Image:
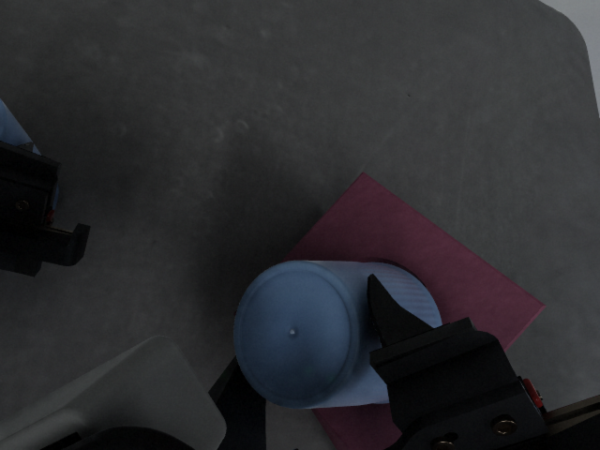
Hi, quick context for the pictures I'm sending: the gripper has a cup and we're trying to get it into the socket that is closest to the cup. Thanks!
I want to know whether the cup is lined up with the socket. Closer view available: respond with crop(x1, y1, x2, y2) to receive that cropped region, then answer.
crop(250, 200, 500, 450)
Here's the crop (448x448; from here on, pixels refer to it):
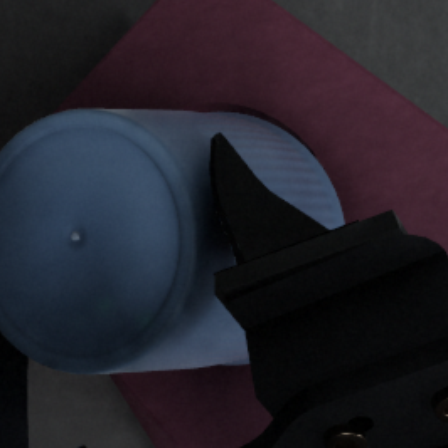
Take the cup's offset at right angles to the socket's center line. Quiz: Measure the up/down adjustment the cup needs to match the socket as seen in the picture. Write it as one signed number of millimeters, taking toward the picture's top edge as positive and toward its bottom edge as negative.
+6 mm
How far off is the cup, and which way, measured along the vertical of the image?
6 mm toward the bottom
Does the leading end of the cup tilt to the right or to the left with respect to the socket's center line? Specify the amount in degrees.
Right, 8°
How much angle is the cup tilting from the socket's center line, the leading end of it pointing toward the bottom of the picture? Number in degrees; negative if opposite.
-5
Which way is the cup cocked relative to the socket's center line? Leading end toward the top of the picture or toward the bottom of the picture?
Up
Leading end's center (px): (219, 233)
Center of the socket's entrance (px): (211, 219)
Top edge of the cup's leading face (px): (208, 112)
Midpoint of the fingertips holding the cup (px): (117, 207)
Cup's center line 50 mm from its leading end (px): (167, 234)
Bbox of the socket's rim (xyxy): [97, 103, 338, 349]
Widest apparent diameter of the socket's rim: 247 px
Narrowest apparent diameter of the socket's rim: 240 px
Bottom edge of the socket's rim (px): (218, 349)
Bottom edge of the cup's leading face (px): (230, 364)
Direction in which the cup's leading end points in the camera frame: [0.45, 0.21, 0.87]
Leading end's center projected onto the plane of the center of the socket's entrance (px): (222, 235)
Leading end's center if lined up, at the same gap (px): (208, 217)
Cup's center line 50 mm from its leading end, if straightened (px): (189, 217)
